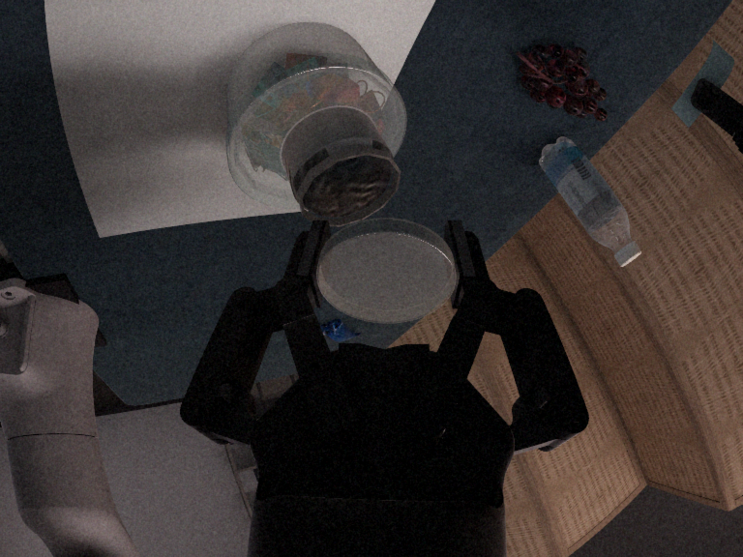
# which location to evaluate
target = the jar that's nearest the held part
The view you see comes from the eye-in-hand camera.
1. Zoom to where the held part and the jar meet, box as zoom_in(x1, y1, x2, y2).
zoom_in(210, 50, 510, 350)
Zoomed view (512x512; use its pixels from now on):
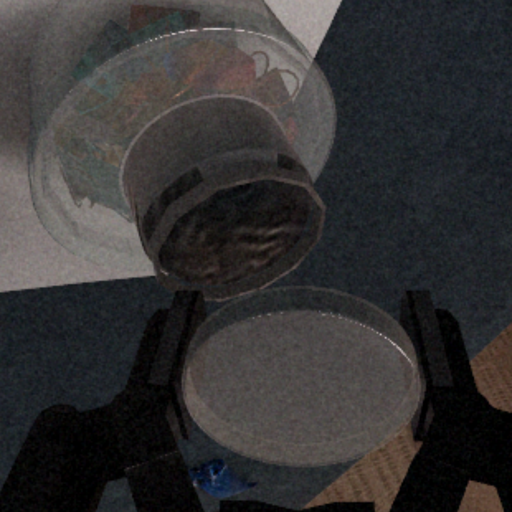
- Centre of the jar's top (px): [242, 244]
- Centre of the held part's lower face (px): [301, 376]
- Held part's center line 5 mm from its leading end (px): [300, 391]
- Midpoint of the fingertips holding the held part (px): [302, 317]
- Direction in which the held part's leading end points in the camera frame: [0.05, -0.75, 0.66]

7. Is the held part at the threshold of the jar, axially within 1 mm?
No
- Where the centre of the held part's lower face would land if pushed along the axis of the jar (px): [242, 249]

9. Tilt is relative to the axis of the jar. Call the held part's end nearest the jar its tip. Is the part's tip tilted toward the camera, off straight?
No.

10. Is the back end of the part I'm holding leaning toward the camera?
Yes.

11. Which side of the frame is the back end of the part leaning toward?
Left

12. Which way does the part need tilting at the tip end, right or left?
Left
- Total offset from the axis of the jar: 2 mm
